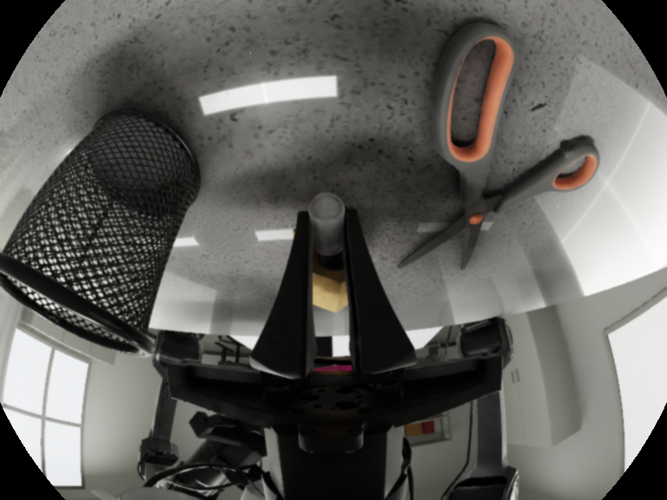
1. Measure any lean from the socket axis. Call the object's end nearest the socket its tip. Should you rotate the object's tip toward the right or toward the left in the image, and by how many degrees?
Toward the left, 4°
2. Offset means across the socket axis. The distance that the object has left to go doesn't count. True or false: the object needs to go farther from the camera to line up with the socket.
False
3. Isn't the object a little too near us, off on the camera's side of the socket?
No
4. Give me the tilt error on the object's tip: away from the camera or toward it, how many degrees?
Away from the camera, 8°
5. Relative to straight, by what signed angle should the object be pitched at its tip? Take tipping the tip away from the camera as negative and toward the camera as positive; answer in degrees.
+8°
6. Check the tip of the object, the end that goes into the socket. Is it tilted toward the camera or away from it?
Away from it
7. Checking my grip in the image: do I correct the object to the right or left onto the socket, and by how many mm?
Right, 4 mm
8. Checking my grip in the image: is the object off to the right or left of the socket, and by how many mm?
Left, 4 mm
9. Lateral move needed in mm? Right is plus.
4 mm
